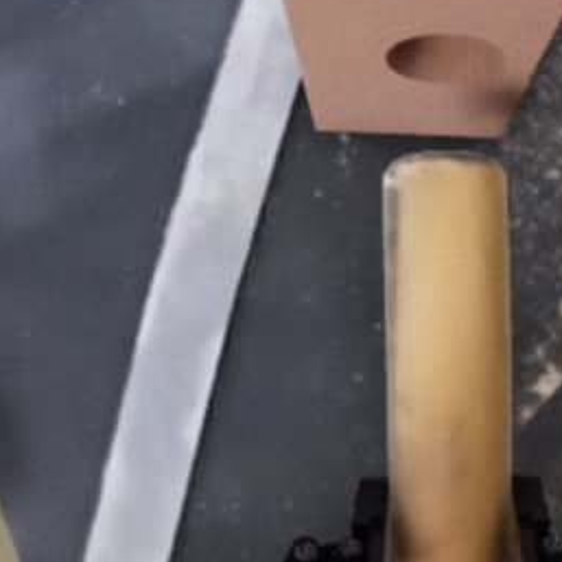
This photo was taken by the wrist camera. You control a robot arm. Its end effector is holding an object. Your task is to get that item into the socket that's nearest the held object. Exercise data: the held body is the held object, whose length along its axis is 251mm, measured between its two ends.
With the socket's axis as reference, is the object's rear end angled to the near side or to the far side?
Far side
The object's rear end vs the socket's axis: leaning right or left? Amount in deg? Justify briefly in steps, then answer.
Leading end at [444, 160]
50 mm back along its center line: [446, 355]
If it were straight, that would be at [441, 355]
The difference has a component of 4.9 px right
At about 4.01 px/mm, that's 4.9 / 4.01 = 1.2 mm
Its rear end leans asin(1.2 / 50) = 1° that way, so its leading end points left
Answer: Right, 1°
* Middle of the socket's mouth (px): [446, 60]
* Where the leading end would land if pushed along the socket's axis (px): [446, 60]
